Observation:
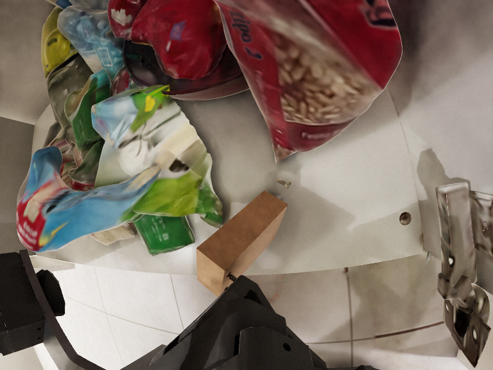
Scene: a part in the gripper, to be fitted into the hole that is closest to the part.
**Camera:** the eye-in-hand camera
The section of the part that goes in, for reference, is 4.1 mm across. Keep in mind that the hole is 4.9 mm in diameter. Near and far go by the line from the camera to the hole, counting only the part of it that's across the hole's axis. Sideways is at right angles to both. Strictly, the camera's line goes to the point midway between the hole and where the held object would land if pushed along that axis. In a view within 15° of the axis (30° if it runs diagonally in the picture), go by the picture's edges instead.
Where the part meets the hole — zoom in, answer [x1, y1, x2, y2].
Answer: [180, 230, 280, 330]
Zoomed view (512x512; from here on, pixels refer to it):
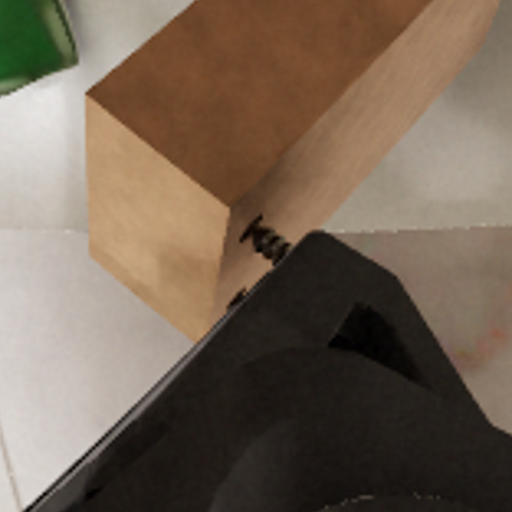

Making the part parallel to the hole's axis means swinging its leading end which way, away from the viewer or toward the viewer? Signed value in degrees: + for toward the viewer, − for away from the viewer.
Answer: 0

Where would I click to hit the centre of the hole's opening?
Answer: (251, 228)

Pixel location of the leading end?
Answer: (253, 231)

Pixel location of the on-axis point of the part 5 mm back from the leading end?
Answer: (282, 254)

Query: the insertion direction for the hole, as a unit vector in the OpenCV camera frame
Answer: [-0.79, -0.48, 0.37]

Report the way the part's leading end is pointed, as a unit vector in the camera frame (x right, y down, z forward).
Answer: [-0.78, -0.50, 0.38]

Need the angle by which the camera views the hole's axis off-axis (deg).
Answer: 77

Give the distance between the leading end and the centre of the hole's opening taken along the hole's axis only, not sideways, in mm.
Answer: 0.9

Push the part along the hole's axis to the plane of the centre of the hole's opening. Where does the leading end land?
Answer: (248, 227)
